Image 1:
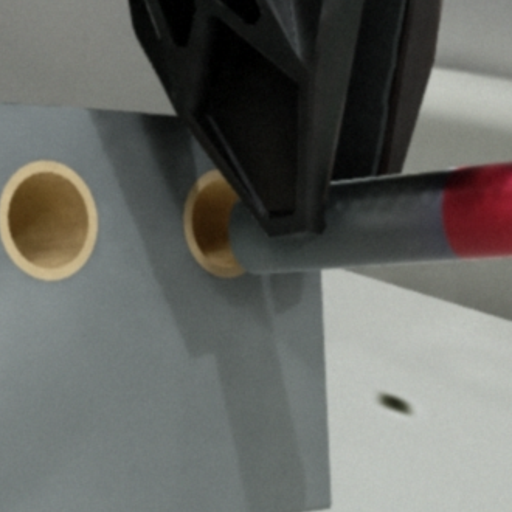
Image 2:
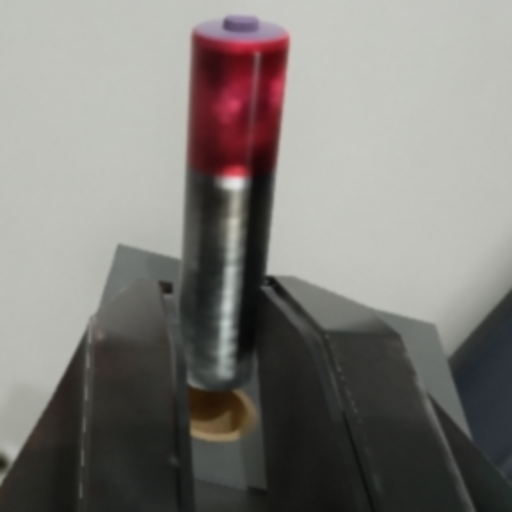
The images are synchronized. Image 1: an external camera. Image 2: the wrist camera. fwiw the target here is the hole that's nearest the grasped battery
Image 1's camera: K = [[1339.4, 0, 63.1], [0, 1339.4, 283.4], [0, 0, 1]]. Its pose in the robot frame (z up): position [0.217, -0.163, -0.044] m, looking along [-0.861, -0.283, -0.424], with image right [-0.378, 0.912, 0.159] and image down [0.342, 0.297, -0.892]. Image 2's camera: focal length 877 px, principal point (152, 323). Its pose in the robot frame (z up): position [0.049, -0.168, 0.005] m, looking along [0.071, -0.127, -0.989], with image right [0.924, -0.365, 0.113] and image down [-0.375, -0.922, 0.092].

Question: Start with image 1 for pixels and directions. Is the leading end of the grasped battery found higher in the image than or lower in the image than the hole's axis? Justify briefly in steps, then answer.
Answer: Leading end at (248, 233), hole at (225, 223)
Gap along the axis ≈ 4.3 mm
Pushed straight in, it lands at (225, 235)
Its miss has a component of 12.6 px toward the bottom of the picture
Scale that way ≈ 7.84 px/mm
Offset = 12.6 / 7.84 = 1.6 mm
So: Lower

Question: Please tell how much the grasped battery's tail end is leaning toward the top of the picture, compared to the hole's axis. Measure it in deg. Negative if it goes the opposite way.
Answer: -1

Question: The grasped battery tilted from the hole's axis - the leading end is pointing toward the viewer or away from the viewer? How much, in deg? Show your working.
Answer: If it were straight, the grasped battery would be seen about 43° from end-on
It's seen about 55° from end-on
Its tail end leans 55 - 43 = 12° away from the viewer, so its leading end points toward the viewer
So: 12° toward
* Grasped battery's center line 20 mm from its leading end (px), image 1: (391, 220)
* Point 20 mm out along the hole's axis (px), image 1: (341, 208)
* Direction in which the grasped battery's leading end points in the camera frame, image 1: [-0.73, 0.05, 0.69]
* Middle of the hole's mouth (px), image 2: (205, 405)
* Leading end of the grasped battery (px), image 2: (215, 372)
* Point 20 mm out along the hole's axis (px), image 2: (248, 275)
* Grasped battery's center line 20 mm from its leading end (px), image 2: (226, 232)
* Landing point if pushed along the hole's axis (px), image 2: (207, 397)
